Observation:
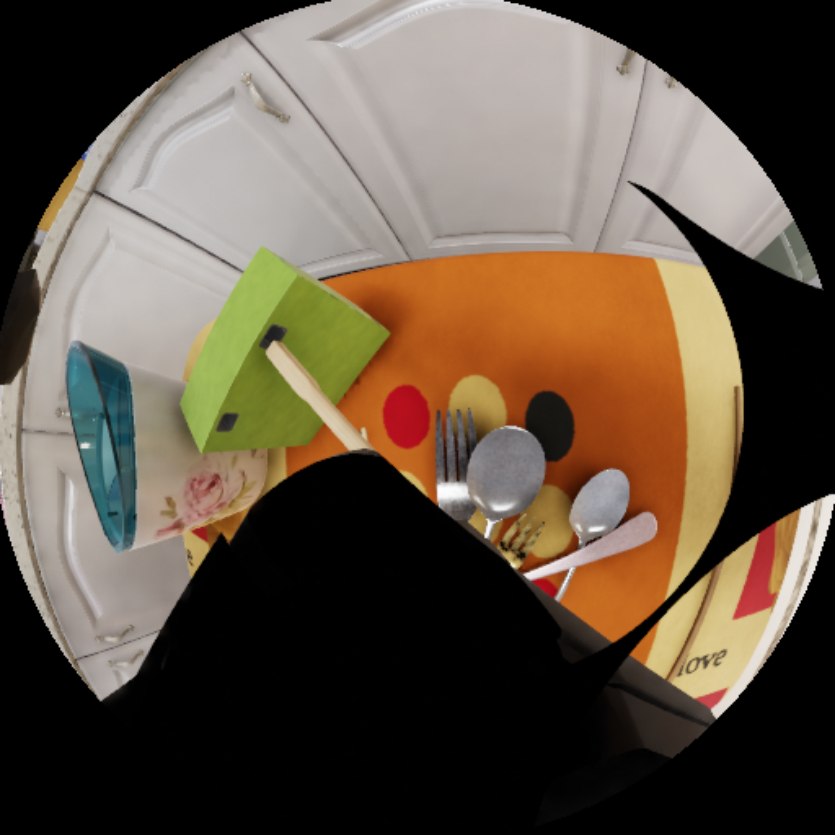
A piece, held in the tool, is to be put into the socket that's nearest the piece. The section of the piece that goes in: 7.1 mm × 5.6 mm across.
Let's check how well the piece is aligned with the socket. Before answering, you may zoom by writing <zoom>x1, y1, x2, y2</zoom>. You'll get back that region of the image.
<zoom>180, 260, 350, 430</zoom>
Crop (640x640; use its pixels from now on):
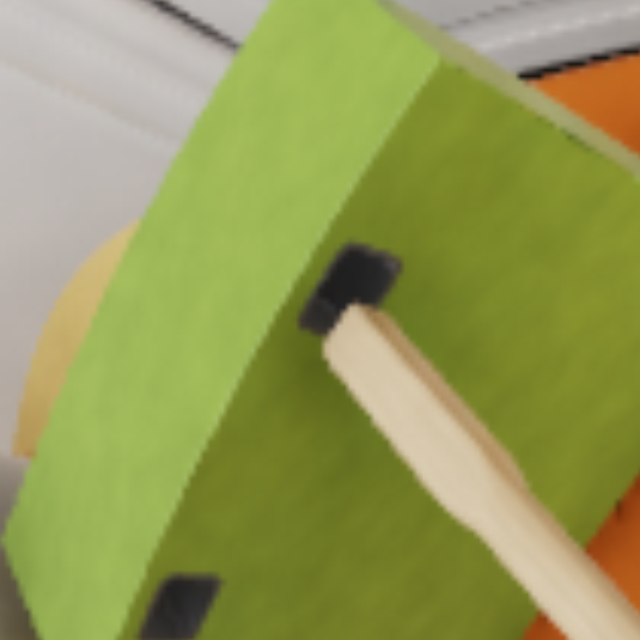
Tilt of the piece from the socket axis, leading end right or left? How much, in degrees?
0°
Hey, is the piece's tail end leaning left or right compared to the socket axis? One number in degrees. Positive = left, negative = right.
0
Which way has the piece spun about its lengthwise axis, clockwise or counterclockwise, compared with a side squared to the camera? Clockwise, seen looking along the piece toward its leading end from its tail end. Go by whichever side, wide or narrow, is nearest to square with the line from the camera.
Counterclockwise
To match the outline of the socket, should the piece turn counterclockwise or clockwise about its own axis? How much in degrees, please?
Hard to tell from this view: probably between 25° clockwise and 7° counterclockwise. A closer look or another angle would help.
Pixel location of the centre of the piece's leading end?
(350, 328)
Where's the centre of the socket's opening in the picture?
(350, 293)
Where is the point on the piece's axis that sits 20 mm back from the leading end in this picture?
(442, 440)
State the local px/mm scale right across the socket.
9.0
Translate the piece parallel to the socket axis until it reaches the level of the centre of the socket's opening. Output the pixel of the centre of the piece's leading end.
(326, 298)
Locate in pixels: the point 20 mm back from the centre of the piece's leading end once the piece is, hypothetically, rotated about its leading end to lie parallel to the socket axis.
(441, 440)
